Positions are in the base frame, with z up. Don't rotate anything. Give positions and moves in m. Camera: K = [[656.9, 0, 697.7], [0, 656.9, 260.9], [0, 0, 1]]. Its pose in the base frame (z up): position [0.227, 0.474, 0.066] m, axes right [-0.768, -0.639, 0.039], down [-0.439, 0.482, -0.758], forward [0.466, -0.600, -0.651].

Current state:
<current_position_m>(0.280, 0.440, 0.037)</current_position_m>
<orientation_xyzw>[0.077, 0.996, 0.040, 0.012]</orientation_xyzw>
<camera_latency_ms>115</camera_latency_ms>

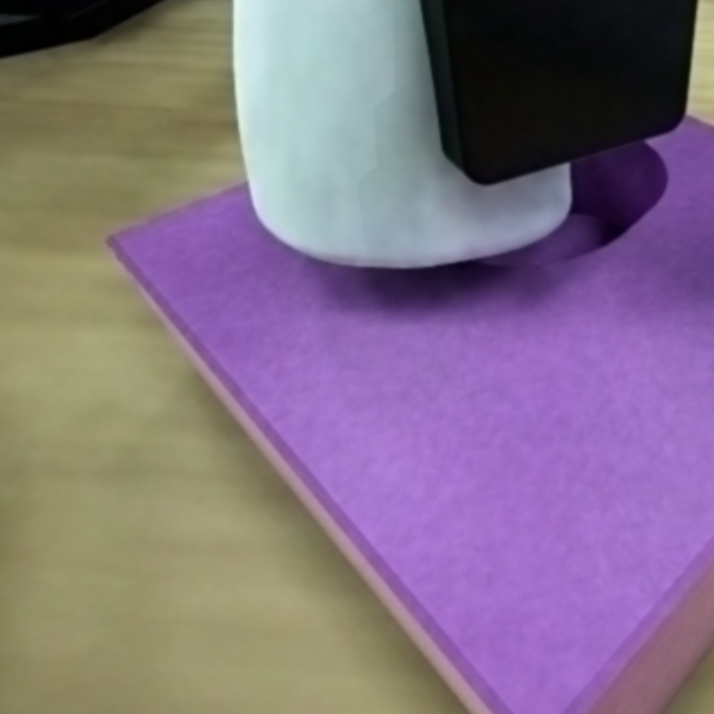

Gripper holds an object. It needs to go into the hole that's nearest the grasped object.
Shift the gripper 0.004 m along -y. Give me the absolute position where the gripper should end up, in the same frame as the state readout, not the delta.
(0.280, 0.436, 0.037)
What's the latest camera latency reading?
115 ms
